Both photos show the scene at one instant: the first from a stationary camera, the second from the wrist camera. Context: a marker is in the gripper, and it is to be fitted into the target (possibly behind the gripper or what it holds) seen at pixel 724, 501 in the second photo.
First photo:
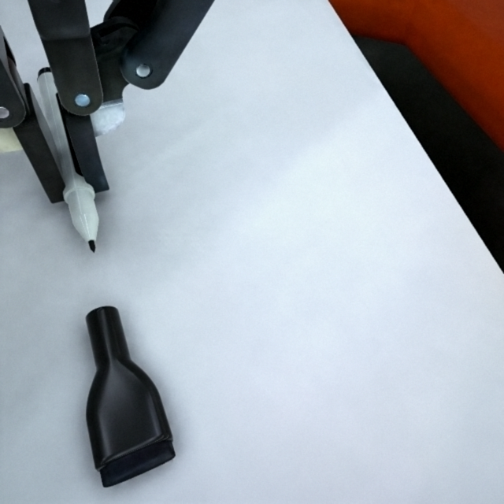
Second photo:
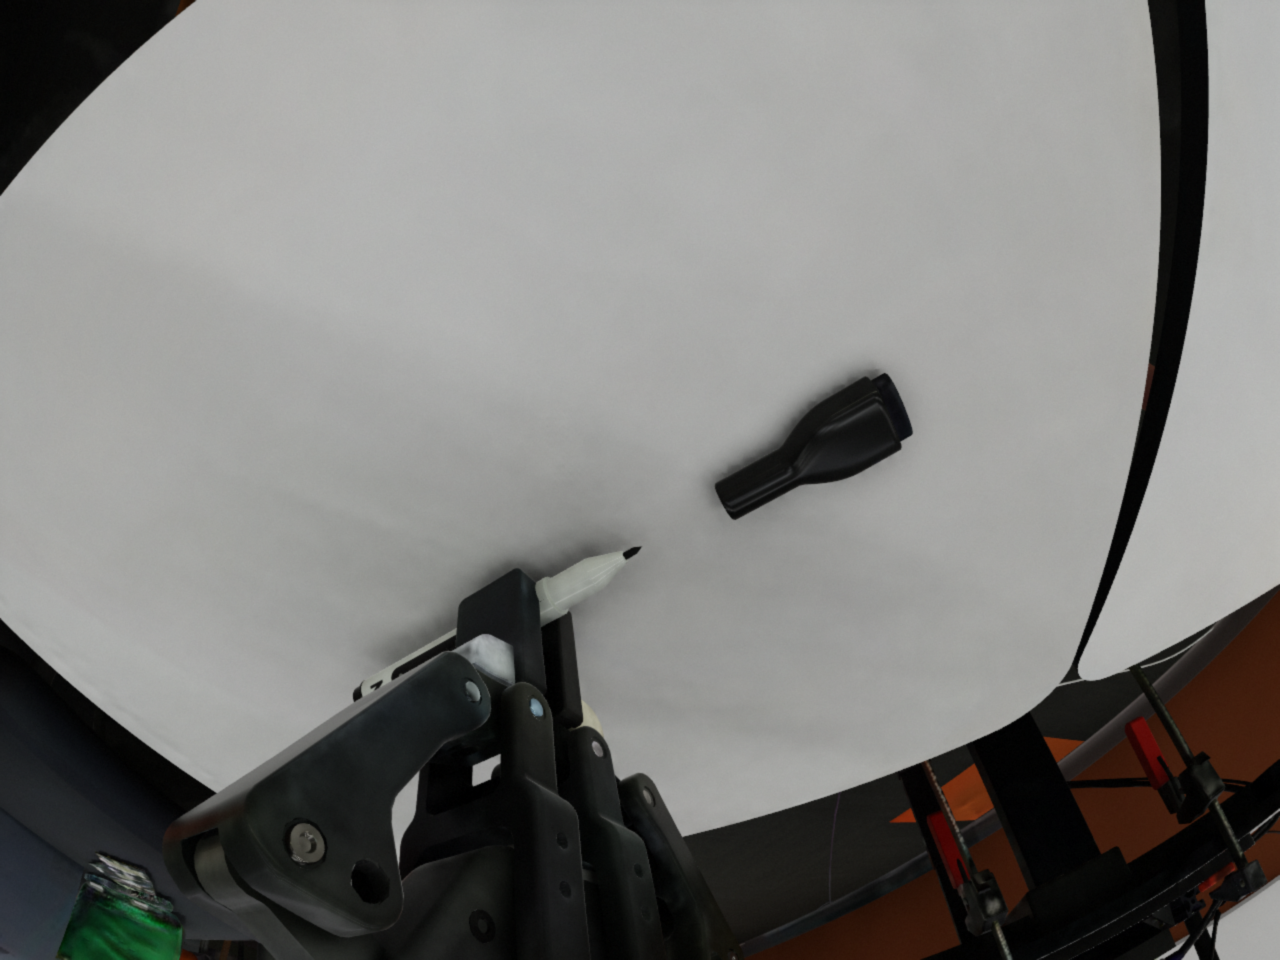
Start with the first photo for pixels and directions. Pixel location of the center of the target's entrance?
(102, 314)
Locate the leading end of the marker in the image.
(94, 253)
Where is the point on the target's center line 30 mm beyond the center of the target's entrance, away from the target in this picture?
(84, 242)
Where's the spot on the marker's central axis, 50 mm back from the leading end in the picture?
(68, 152)
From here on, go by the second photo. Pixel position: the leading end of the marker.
(642, 546)
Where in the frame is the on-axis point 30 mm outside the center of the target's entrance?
(618, 558)
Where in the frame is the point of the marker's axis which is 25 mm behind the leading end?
(558, 593)
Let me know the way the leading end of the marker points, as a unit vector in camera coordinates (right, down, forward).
[0.84, -0.51, -0.21]
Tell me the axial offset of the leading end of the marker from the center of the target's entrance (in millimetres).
21.9 mm
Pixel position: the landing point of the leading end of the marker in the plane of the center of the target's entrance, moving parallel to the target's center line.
(722, 503)
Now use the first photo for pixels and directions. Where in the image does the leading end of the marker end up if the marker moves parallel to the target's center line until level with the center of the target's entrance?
(107, 307)
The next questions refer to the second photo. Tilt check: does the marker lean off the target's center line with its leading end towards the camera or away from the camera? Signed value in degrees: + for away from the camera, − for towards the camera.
2
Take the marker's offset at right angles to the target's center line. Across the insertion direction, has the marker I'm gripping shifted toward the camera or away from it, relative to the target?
It has shifted toward the camera.
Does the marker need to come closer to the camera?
No.
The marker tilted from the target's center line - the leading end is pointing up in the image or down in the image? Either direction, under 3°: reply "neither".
neither
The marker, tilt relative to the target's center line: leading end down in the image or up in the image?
up
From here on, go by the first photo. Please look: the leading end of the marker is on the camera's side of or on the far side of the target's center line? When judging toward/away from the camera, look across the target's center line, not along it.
camera's side
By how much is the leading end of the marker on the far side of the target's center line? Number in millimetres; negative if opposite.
-3.2
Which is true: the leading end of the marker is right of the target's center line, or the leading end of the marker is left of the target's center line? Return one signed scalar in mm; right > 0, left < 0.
2.1
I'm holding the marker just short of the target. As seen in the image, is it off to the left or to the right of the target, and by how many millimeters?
To the right, 2.1 mm
